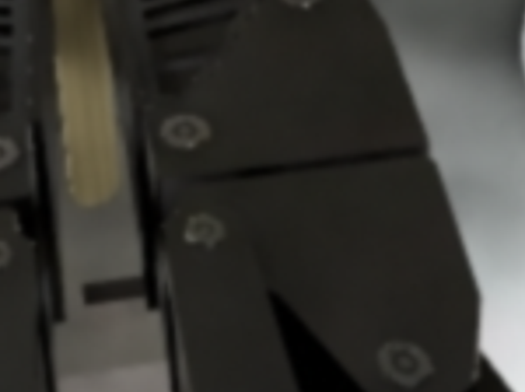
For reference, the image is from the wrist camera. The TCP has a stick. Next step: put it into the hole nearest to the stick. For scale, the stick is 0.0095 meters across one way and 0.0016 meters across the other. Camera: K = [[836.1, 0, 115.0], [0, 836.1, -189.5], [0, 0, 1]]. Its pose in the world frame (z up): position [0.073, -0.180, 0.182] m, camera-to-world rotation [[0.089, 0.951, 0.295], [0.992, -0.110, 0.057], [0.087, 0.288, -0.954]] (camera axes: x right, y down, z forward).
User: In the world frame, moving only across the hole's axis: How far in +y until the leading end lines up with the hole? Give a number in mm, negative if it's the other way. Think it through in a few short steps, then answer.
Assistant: Move right ≈ 1.6 mm, along [0.00, 1.00, -0.01]
Move away from the camera ≈ -0.4 mm, along [0.00, -0.01, -1.00]
y: 1.6 × 1.0 + -0.4 × -0.01 = 1.6 mm
Answer: 1.6
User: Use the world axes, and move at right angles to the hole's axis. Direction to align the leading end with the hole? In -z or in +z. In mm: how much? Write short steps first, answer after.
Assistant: Move right ≈ 1.6 mm, along [0.00, 1.00, -0.01]
Move away from the camera ≈ -0.4 mm, along [0.00, -0.01, -1.00]
z: 1.6 × -0.01 + -0.4 × -1.0 = 0.4 mm
Answer: 0.4 mm +z
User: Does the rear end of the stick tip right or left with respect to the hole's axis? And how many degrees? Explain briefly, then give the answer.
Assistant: Leading end at [96, 201]
30 mm back along its center line: [83, 67]
If it were straight, that would be at [80, 66]
The difference has a component of 2.6 px right
At about 5.54 px/mm, that's 2.6 / 5.54 = 0.5 mm
Its rear end leans asin(0.5 / 30) = 1° that way, so its leading end points left
Answer: 1 degree right
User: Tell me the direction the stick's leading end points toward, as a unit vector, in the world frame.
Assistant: [1.00, -0.02, -0.01]
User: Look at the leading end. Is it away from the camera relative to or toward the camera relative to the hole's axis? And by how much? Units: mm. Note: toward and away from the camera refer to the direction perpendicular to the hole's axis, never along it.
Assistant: 0.4 mm away
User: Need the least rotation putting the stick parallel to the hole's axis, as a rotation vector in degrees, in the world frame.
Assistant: [0, -1, 1]
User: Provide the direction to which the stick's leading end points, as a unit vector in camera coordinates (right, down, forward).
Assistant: [0.07, 0.95, 0.31]
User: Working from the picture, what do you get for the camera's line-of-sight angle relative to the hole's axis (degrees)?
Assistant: 43
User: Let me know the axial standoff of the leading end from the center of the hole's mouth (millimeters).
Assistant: 21.7
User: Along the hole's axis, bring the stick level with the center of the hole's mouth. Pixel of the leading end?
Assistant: [106, 289]
